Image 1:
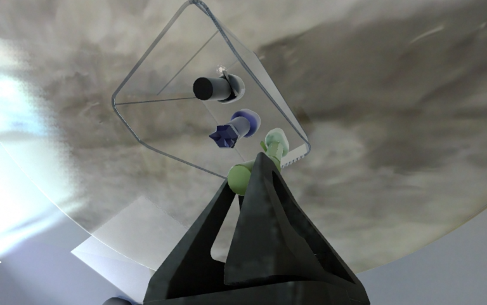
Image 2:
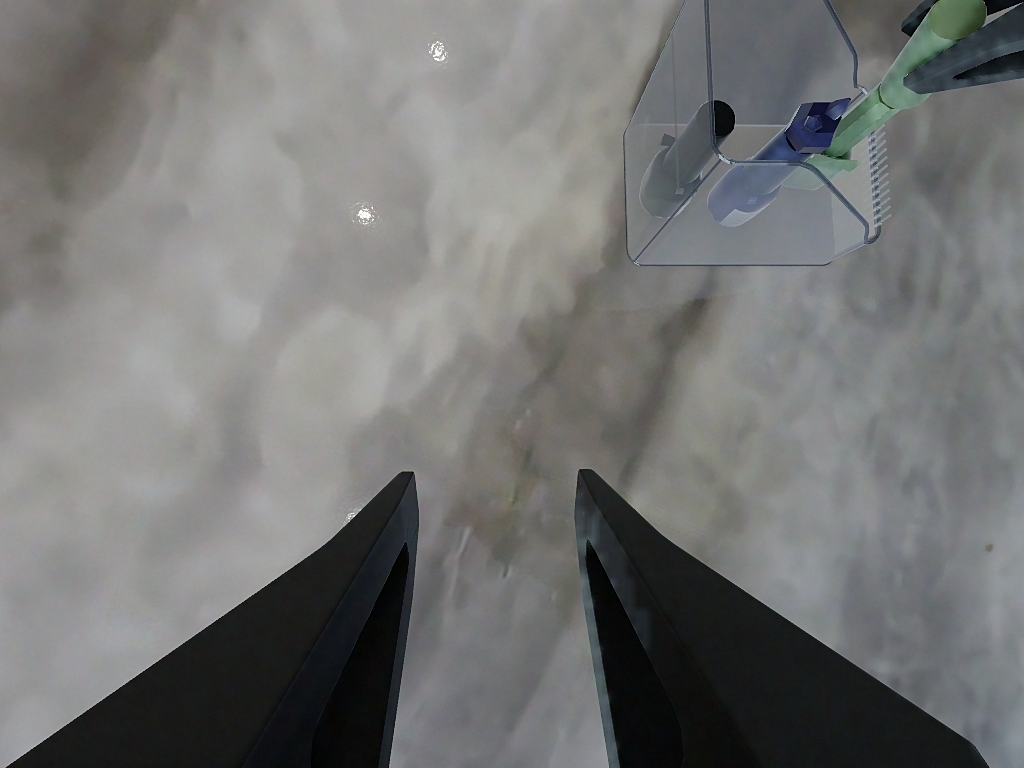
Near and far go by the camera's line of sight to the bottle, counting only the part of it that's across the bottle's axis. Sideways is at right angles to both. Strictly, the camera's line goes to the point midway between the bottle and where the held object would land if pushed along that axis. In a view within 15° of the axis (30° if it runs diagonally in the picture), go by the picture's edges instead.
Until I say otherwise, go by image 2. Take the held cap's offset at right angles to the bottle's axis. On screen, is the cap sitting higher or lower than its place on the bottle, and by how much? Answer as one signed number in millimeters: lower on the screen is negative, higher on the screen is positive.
-1 mm
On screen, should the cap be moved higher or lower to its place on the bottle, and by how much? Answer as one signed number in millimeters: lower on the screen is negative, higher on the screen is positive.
+1 mm
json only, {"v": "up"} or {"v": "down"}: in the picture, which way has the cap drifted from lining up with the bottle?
{"v": "down"}
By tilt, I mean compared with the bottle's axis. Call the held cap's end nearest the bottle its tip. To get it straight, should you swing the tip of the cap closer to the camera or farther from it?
closer
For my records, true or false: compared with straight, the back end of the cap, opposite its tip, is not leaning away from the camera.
True
